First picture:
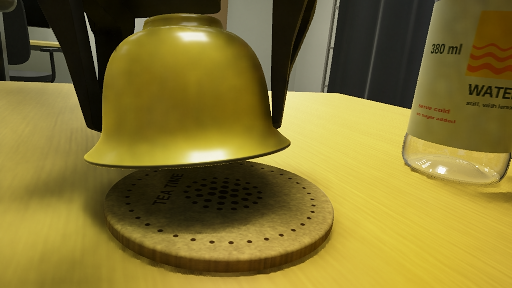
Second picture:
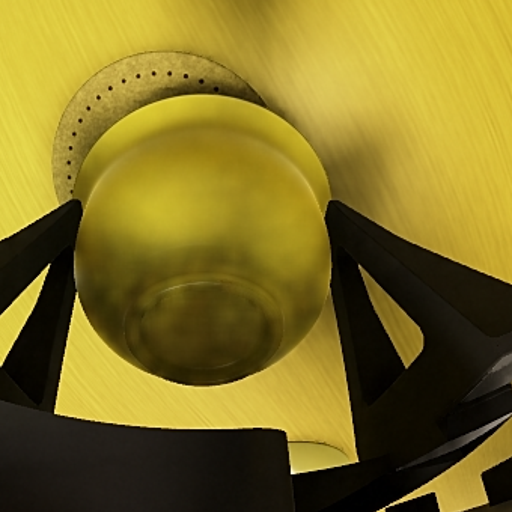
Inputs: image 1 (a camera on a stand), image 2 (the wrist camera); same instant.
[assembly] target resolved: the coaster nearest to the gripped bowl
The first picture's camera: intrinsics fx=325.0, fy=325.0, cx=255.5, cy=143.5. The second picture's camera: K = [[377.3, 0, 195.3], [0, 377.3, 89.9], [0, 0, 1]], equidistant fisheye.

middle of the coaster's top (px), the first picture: (223, 192)
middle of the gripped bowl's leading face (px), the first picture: (193, 149)
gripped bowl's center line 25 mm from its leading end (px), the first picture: (189, 95)
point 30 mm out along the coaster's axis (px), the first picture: (228, 125)
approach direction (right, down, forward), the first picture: [-0.09, 0.96, 0.27]
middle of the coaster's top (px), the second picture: (161, 176)
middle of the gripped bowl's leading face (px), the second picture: (201, 225)
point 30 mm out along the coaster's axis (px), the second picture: (137, 197)
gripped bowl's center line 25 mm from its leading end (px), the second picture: (201, 263)
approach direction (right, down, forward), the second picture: [0.15, 0.01, 0.99]
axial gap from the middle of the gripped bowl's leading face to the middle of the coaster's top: 0.0138 m
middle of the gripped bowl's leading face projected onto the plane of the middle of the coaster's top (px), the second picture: (206, 213)
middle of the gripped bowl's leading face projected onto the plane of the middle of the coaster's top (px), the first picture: (192, 176)
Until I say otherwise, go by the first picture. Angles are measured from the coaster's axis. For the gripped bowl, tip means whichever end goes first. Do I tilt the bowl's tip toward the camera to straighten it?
No.
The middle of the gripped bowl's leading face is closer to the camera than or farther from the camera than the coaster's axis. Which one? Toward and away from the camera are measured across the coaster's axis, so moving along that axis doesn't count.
farther
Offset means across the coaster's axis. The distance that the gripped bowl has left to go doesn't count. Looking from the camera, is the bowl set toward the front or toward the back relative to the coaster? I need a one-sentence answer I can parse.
It is set toward the back.
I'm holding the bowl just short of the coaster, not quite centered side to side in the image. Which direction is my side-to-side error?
Leftward.
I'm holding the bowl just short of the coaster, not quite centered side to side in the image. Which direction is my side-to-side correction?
Rightward.
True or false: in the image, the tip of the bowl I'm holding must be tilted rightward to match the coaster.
False
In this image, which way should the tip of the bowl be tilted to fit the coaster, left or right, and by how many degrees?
Left, 6 degrees
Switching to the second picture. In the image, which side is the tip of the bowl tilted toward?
Left
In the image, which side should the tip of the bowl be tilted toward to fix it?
Right
